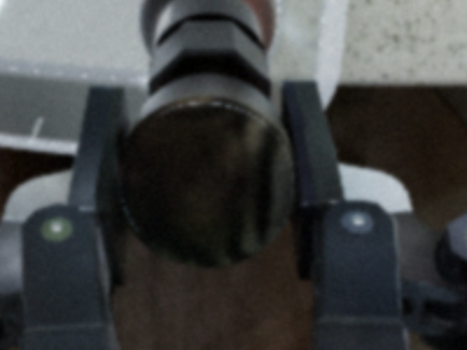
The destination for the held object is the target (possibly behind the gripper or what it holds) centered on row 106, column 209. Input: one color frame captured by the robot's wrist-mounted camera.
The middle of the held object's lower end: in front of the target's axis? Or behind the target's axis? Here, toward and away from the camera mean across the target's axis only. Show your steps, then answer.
Leading end at (208, 150), target at (209, 106)
Gap along the axis ≈ 6.8 mm
Pushed straight on, it lands at (208, 136)
Its miss has a component of 30.3 px away from the viewer
Scale that way ≈ 4.01 px/mm
Offset = 30.3 / 4.01 = 7.6 mm
Answer: Behind
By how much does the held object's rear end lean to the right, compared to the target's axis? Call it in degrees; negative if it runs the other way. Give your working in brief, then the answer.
Leading end at (208, 150)
20 mm back along its center line: (207, 179)
If it were straight, that would be at (209, 197)
The difference has a component of 1.6 px to the left
At about 5.34 px/mm, that's 1.6 / 5.34 = 0.3 mm
Its rear end leans asin(0.3 / 20) = 1° that way, so its leading end points to the right
Answer: -1
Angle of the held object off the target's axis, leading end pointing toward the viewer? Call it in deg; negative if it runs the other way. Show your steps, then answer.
If it were straight, the held object would be seen about 27° from end-on
It's seen about 16° from end-on
Its rear end leans 27 - 16 = 11° toward the viewer, so its leading end points away from the viewer
Answer: -11
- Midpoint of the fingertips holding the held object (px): (206, 119)
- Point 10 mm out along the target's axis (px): (210, 125)
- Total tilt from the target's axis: 11°
